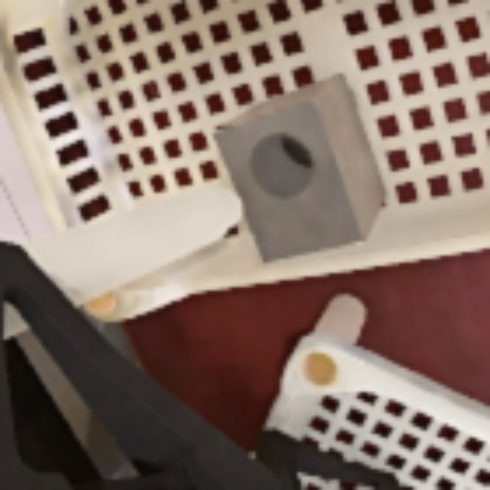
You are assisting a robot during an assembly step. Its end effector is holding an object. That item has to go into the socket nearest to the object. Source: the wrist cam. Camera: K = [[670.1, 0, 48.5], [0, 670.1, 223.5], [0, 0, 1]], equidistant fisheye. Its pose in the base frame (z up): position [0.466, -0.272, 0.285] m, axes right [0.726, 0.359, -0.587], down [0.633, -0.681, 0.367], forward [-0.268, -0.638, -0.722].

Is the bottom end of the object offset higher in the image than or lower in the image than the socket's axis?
lower
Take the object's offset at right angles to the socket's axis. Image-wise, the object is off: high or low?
Low
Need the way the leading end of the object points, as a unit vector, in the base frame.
[0.15, -0.12, -0.98]
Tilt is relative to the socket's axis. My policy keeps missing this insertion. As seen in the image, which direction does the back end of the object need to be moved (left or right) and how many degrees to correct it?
Right, 5 degrees
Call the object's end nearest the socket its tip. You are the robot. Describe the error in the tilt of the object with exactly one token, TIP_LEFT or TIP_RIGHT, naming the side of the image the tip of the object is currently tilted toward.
TIP_RIGHT
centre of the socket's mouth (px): (281, 166)
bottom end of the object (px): (224, 207)
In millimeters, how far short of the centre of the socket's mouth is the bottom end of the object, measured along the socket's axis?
Hard to tell at this size: probably 8 to 34 mm. A closer look would settle it.
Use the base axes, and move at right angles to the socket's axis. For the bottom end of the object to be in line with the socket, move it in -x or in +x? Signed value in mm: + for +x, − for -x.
6.7
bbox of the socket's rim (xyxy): [249, 133, 313, 198]
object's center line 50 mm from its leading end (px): (154, 234)
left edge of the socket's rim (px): (250, 158)
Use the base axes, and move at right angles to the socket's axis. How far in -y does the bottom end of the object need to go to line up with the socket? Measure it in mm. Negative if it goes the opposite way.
-19.9
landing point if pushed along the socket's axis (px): (240, 192)
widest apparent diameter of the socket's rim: 68 px
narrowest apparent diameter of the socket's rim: 60 px
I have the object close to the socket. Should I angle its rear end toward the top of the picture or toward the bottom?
Bottom
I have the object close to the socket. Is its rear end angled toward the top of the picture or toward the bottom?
Top
